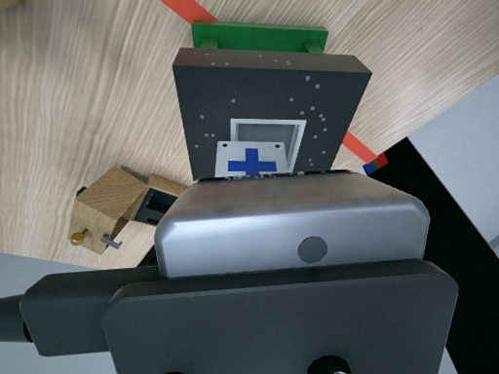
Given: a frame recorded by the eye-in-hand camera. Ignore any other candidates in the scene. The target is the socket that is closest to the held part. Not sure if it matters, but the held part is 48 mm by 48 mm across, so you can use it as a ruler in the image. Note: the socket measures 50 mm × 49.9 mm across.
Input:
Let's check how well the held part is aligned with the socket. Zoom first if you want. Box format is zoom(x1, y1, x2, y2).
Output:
zoom(150, 50, 350, 250)
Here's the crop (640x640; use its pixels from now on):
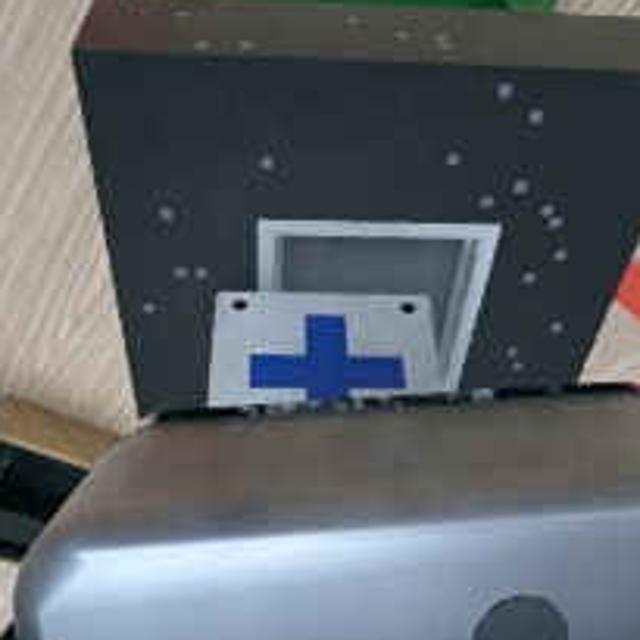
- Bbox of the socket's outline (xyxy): [272, 235, 481, 388]
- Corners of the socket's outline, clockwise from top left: (275, 235), (481, 239), (443, 388), (272, 387)

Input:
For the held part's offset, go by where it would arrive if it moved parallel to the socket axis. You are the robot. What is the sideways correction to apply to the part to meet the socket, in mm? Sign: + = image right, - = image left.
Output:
+13.8 mm

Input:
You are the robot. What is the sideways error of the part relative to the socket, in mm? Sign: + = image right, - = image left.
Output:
-13.8 mm
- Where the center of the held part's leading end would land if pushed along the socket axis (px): (315, 322)
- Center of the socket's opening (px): (368, 319)

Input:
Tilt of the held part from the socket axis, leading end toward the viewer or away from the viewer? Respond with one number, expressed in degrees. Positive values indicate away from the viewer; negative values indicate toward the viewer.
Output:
-8

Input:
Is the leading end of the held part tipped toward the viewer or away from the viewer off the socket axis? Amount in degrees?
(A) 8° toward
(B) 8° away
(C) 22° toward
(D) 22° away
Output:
A

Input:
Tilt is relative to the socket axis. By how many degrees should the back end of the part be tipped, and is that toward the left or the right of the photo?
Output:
3°, toward the right.

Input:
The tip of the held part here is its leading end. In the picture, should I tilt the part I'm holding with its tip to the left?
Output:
Yes
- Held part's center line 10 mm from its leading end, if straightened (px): (321, 385)
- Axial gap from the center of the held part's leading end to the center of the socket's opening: 14.5 mm
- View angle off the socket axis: 39°
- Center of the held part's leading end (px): (318, 358)

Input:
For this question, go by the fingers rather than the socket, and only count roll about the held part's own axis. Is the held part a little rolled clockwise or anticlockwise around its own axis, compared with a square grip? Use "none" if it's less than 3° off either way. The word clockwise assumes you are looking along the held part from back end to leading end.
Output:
none
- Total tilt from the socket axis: 8°
